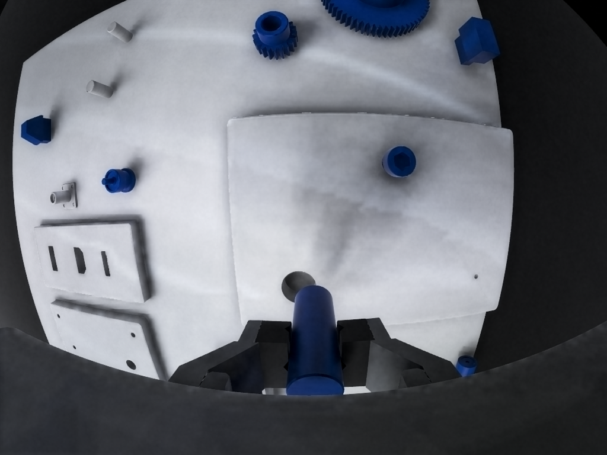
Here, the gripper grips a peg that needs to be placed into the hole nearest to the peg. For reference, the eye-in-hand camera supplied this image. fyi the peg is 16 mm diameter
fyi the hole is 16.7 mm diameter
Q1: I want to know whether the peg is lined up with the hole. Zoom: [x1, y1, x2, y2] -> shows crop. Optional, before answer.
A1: [200, 250, 390, 440]
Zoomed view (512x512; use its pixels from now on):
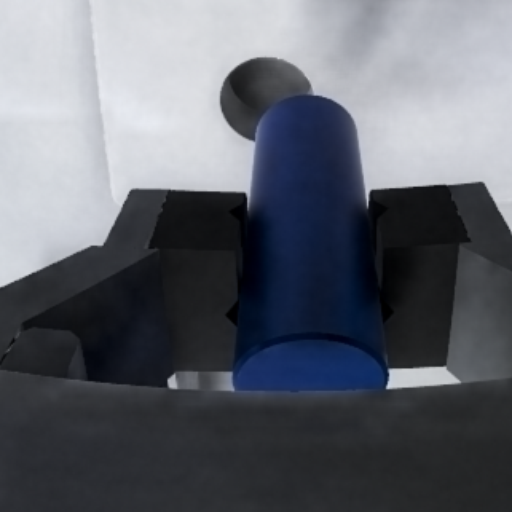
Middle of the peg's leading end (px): (306, 137)
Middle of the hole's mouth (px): (267, 101)
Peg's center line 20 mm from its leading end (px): (308, 215)
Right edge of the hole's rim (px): (314, 103)
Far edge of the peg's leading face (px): (303, 177)
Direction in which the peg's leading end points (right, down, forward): [0.02, -0.29, 0.96]
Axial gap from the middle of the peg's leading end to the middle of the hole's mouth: 16 mm
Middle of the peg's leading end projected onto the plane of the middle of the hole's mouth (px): (306, 97)
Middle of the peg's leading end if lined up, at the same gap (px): (262, 141)
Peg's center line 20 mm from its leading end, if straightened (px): (307, 202)
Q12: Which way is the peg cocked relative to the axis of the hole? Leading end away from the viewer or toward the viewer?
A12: Toward
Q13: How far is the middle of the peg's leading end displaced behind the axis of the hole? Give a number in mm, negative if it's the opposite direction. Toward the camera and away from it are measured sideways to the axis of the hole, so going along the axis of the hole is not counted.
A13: -1
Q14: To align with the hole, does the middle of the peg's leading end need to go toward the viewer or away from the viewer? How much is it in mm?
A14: 1 mm away
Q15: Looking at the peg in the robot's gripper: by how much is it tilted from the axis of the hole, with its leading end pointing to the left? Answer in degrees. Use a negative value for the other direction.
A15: +1
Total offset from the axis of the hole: 7 mm
